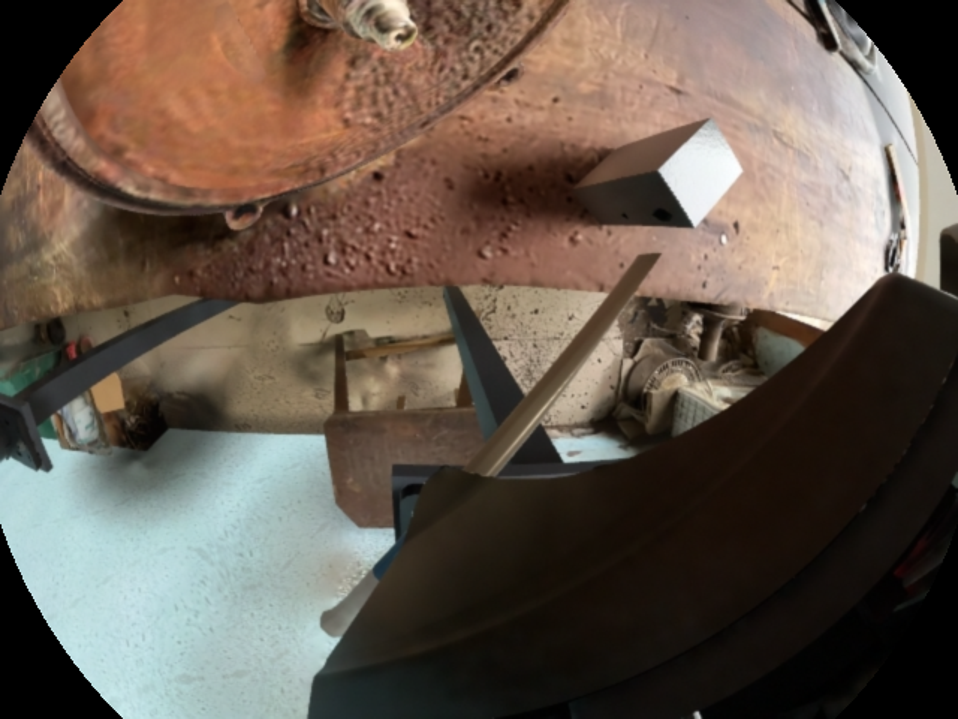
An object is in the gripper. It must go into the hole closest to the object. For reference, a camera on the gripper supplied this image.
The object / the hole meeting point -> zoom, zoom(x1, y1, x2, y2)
zoom(570, 170, 750, 350)
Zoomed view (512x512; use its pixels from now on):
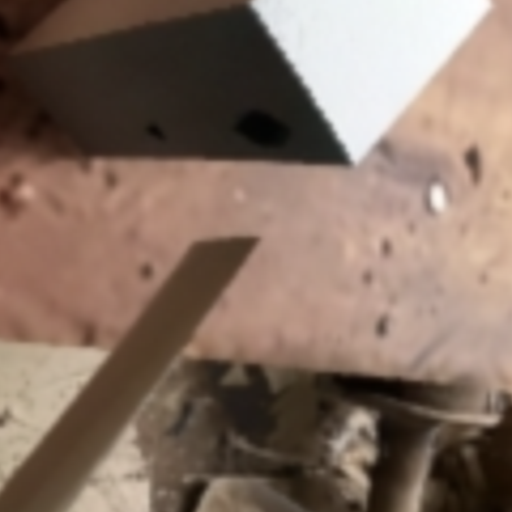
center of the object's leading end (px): (226, 239)
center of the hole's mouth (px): (261, 129)
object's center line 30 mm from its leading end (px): (104, 408)
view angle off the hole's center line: 60.6°
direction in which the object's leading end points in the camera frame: [0.64, -0.77, 0.06]
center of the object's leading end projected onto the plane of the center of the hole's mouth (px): (306, 153)
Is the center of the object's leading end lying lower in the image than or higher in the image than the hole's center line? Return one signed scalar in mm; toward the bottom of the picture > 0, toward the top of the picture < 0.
+7
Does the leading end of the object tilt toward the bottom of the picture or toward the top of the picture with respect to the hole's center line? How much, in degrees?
up, 6.3°
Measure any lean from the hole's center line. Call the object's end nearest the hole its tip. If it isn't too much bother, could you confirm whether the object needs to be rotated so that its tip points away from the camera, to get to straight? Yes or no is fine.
No
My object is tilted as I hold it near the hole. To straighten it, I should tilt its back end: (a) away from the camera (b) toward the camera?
a
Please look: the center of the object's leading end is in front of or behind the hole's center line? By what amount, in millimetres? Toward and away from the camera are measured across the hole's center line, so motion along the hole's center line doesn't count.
in front, 4 mm
